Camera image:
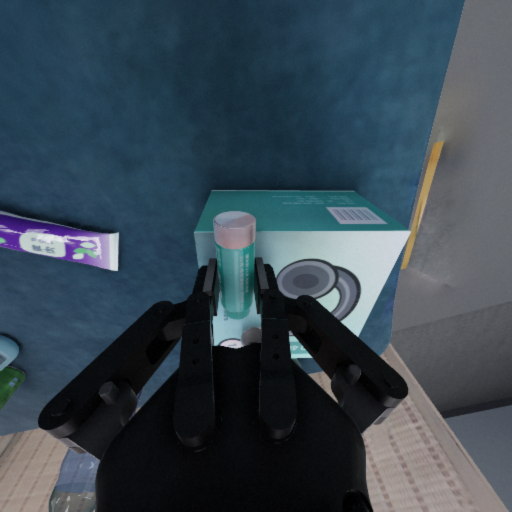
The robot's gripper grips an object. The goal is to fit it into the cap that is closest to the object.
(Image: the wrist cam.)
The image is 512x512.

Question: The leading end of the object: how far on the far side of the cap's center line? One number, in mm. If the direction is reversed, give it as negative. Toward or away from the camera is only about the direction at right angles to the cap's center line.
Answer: 0.7
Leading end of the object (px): (237, 309)
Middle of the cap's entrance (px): (254, 337)
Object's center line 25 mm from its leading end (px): (236, 286)
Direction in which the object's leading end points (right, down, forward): [-0.03, 0.83, 0.56]
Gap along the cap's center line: 36.4 mm
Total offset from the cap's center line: 15.2 mm
